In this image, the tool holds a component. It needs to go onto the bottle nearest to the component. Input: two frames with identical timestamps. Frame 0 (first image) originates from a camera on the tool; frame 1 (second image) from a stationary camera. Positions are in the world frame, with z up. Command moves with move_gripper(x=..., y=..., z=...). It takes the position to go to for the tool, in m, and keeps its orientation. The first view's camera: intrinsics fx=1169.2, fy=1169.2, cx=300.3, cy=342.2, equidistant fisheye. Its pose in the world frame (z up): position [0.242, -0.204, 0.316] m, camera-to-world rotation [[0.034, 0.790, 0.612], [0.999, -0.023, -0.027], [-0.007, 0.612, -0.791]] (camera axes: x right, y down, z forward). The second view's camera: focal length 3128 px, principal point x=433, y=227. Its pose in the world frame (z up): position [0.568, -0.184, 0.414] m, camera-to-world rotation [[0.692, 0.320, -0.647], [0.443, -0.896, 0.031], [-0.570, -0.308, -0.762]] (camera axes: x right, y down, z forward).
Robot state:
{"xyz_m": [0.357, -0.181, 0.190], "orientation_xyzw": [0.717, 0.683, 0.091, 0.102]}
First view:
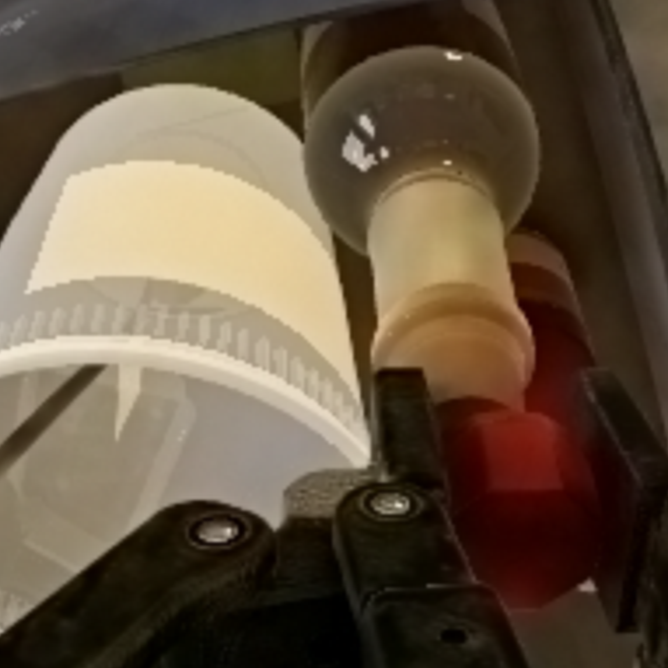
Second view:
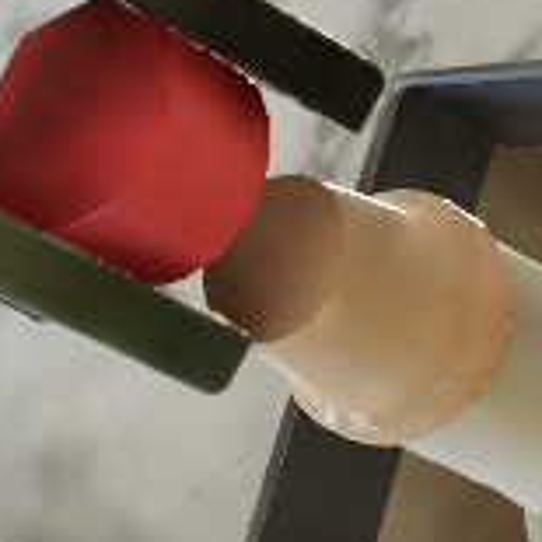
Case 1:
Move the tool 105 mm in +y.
move_gripper(x=0.357, y=-0.076, z=0.190)

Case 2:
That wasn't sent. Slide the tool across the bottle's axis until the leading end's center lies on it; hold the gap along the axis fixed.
move_gripper(x=0.362, y=-0.184, z=0.190)
